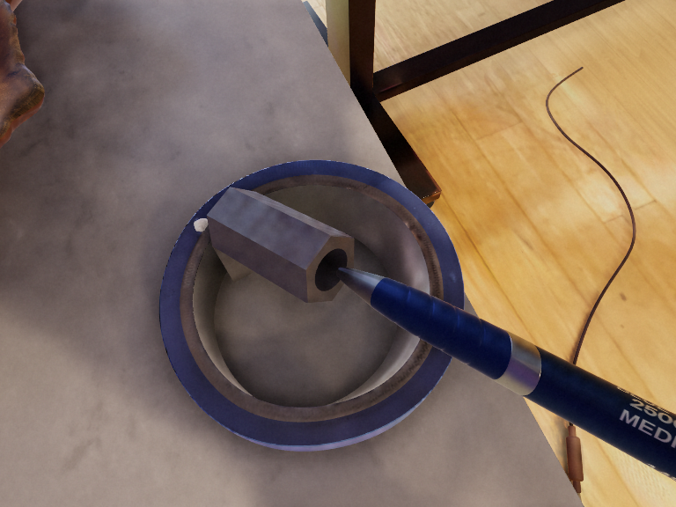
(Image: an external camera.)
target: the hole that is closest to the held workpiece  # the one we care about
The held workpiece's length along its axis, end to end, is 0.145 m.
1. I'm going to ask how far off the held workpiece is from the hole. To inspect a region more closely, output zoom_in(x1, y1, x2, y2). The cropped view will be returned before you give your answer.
zoom_in(280, 180, 470, 370)
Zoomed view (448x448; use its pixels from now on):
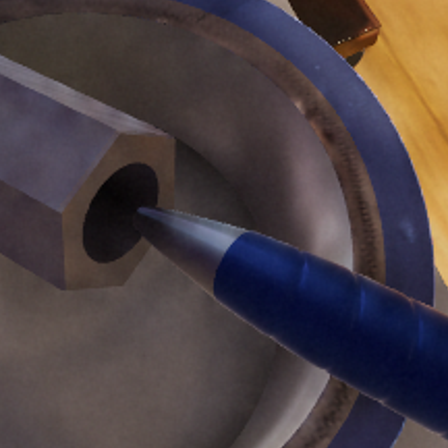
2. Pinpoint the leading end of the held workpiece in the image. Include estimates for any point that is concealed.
(140, 216)
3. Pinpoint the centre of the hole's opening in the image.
(121, 213)
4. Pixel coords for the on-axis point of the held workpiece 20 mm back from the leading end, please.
(282, 291)
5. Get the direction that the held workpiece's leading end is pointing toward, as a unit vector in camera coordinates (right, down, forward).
[-0.75, -0.37, 0.54]
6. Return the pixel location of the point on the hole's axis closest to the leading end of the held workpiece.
(131, 218)
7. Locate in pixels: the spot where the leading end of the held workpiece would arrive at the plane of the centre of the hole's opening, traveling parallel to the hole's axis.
(130, 211)
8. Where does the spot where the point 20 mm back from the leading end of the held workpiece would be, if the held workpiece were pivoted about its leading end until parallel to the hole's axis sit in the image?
(282, 291)
